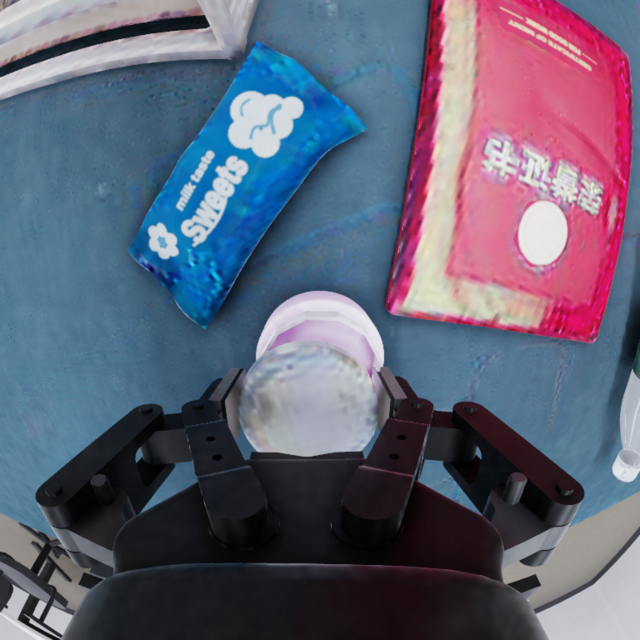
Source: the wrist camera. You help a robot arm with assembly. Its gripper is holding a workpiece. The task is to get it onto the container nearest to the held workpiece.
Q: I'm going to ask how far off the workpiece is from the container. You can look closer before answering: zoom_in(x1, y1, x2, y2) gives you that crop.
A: zoom_in(180, 250, 430, 500)
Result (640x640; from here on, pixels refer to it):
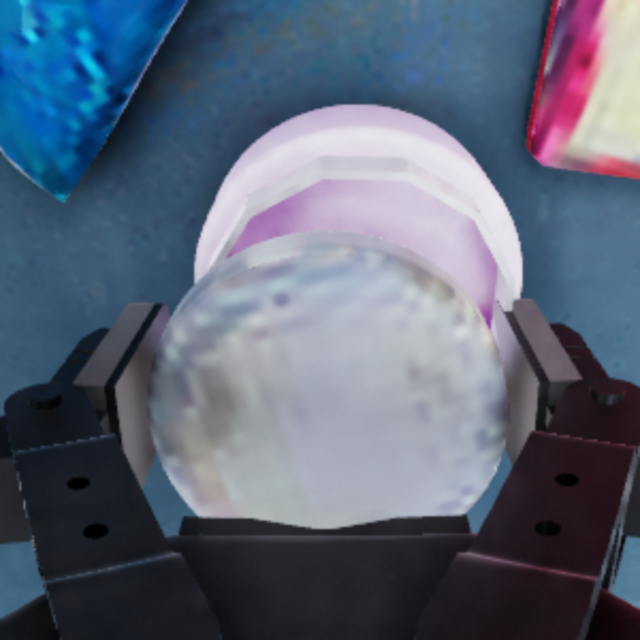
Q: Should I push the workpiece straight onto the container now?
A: Not yet. Tilt the workpiece's tail end 6° away from the camera, pivoting on its leading end. Shift the workpiece 5.9 mm right and 12.6 mm toward the camera. Then guide it straight on.
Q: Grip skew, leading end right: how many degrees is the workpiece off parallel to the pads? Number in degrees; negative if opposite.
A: 0
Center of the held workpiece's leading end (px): (328, 397)
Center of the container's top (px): (359, 317)
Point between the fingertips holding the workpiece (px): (330, 355)
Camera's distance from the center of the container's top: 14.3 cm
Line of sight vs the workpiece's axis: 28°
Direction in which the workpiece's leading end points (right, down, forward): [-0.03, -0.22, 0.97]
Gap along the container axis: 5.5 mm
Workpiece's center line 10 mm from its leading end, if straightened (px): (329, 431)
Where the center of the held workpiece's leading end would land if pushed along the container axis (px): (328, 380)
